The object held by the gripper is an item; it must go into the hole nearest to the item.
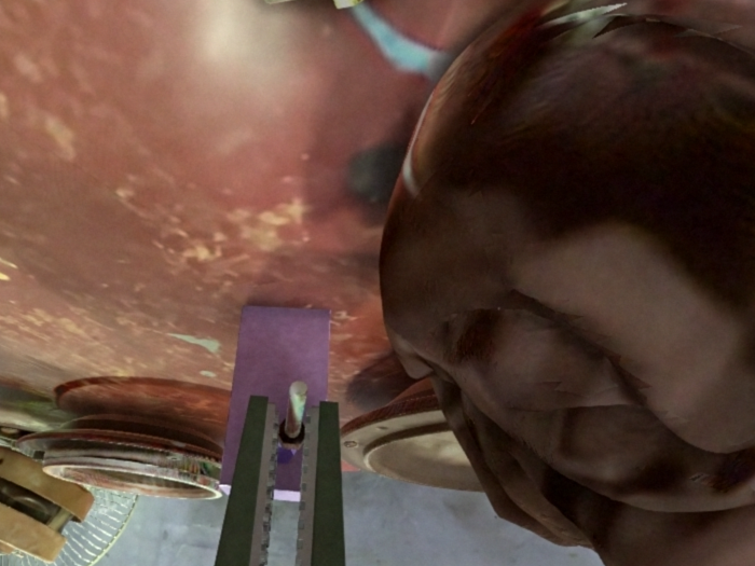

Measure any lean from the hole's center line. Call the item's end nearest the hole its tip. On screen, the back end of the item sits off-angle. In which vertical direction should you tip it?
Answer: Down
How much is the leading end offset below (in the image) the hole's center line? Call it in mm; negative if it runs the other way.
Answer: 2.2
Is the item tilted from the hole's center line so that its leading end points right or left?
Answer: left
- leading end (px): (291, 436)
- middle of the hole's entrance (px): (281, 449)
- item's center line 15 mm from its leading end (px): (293, 411)
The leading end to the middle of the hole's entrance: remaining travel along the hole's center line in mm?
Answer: Hard to tell from nearly end-on: probably 12 to 28 mm. A side view would settle it.
